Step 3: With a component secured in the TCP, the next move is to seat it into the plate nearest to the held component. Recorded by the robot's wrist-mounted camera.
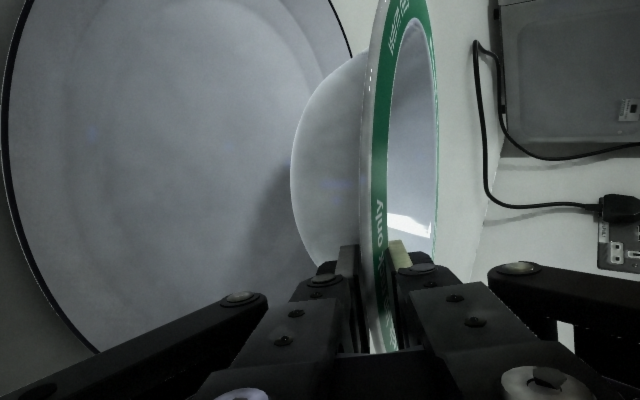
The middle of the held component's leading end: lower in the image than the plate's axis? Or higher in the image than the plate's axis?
Lower
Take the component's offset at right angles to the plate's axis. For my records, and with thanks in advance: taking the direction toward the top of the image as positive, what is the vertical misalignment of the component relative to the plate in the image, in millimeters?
-9.3 mm
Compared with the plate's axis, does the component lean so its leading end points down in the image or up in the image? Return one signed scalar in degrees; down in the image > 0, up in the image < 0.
+1
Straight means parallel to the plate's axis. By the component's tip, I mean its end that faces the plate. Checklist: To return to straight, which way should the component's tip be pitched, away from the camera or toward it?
The tip should be pitched 10° away from the camera.
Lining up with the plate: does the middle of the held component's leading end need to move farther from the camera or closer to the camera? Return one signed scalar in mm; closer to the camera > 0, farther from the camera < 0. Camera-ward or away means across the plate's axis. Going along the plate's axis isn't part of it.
+26.8
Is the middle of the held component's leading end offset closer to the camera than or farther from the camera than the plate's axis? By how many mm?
Farther, 26.8 mm
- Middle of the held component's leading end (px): (322, 177)
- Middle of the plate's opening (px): (267, 156)
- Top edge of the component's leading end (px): (322, 97)
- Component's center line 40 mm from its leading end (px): (406, 178)
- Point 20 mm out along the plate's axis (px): (305, 156)
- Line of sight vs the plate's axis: 50°
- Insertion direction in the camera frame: [-0.84, -0.06, 0.53]
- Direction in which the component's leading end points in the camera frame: [-0.93, -0.03, 0.38]
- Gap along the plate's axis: 12.2 mm
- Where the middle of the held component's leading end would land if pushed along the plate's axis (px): (302, 176)
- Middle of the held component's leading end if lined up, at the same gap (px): (289, 156)
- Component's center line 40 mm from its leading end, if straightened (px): (402, 180)
